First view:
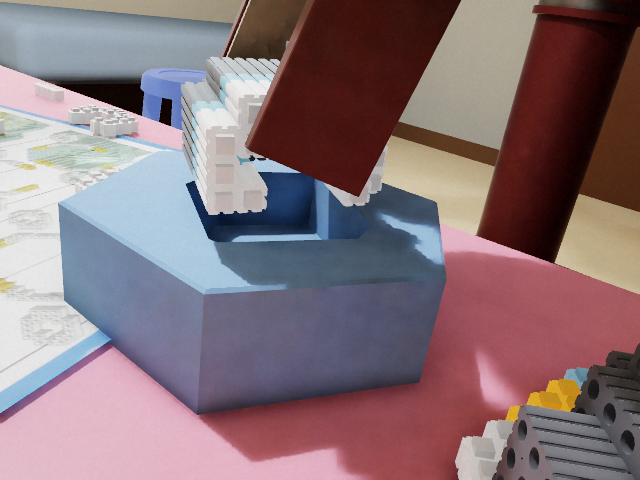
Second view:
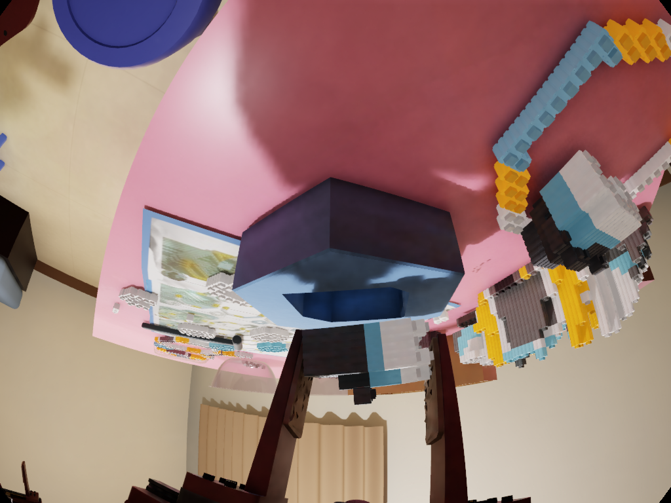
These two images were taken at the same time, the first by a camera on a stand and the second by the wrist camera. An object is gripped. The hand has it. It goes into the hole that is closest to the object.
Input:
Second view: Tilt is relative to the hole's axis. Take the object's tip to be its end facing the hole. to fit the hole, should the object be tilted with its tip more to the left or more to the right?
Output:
right

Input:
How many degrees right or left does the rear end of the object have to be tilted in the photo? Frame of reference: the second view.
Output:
3.5° left.

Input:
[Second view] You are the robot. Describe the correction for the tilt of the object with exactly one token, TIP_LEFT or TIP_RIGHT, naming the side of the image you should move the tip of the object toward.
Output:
TIP_RIGHT

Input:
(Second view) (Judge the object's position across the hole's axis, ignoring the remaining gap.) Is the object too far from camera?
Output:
Yes

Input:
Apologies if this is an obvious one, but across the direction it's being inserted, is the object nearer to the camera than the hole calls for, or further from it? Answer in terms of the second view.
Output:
further

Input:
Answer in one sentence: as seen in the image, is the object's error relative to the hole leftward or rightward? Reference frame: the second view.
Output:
Its error is rightward.

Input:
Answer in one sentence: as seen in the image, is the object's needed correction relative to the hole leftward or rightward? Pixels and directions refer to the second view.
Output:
Its needed correction is leftward.

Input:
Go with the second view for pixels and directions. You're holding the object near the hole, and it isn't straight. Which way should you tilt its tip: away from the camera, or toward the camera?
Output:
away

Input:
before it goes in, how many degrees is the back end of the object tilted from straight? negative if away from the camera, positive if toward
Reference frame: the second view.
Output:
-3.2°

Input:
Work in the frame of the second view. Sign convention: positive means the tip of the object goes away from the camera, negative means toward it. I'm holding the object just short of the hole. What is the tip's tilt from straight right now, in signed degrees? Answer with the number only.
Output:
-3.2
